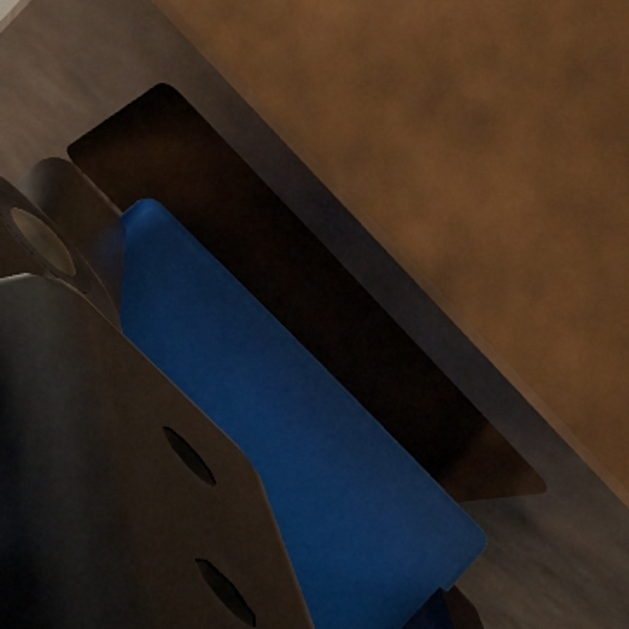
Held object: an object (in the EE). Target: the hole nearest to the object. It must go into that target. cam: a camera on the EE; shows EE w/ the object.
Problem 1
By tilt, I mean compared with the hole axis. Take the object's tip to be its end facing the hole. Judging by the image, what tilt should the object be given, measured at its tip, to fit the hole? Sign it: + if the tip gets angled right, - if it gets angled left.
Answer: -2°
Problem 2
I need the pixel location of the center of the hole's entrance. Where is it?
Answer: [299, 313]
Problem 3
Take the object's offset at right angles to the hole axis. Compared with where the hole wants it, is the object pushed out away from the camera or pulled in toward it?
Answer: Pushed out
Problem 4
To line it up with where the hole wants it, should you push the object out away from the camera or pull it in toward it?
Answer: Pull in
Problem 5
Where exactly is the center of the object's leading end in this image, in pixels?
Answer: [291, 378]
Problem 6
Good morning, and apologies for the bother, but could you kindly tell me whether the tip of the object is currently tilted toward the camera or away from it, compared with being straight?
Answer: Toward
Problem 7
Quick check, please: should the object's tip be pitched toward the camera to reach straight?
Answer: No
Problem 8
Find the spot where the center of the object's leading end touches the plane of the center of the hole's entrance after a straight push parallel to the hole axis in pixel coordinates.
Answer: [311, 355]
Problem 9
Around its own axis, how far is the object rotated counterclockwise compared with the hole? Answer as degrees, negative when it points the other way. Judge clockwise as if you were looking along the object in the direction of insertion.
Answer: 5
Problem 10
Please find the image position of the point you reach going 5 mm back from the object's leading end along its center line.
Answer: [243, 429]
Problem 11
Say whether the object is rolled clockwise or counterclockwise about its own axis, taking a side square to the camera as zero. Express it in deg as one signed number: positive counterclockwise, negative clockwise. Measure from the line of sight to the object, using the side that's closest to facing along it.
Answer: -7
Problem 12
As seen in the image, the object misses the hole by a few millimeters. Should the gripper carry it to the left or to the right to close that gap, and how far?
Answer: To the left, 2.6 mm
